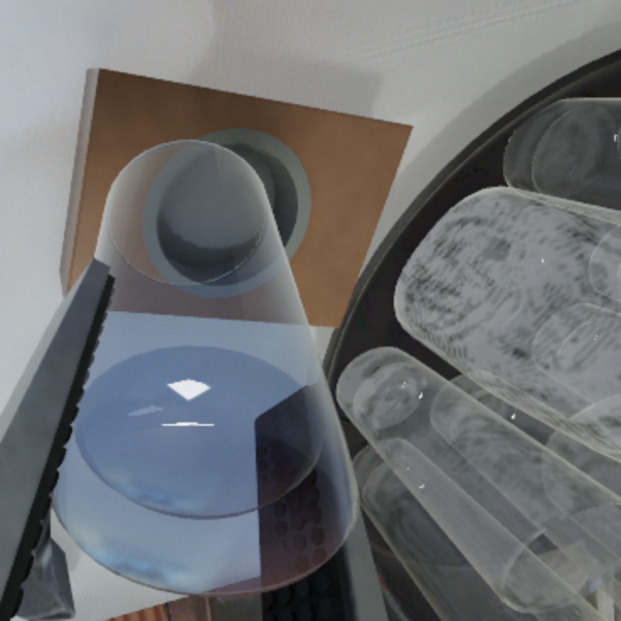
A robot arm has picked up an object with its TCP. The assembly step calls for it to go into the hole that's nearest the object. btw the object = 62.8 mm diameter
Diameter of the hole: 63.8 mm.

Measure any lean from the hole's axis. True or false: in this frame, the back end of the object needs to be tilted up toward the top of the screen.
True
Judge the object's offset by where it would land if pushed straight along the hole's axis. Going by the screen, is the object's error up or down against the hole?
The error is up on the screen.
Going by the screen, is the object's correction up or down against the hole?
The correction is down on the screen.
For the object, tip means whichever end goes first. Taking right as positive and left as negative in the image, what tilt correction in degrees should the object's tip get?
-16°
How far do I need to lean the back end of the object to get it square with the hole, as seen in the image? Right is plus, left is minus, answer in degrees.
16°
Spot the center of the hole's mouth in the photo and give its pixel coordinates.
[228, 218]
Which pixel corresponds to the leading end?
[185, 218]
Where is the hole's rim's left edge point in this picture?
[156, 222]
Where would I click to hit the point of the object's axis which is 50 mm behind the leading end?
[187, 288]
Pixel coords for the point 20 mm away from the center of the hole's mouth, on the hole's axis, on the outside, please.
[248, 233]
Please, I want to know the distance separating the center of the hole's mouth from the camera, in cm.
21.1 cm
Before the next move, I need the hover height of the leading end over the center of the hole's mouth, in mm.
15 mm
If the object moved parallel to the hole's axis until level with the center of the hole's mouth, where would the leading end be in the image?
[174, 208]
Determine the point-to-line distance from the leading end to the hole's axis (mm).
25 mm
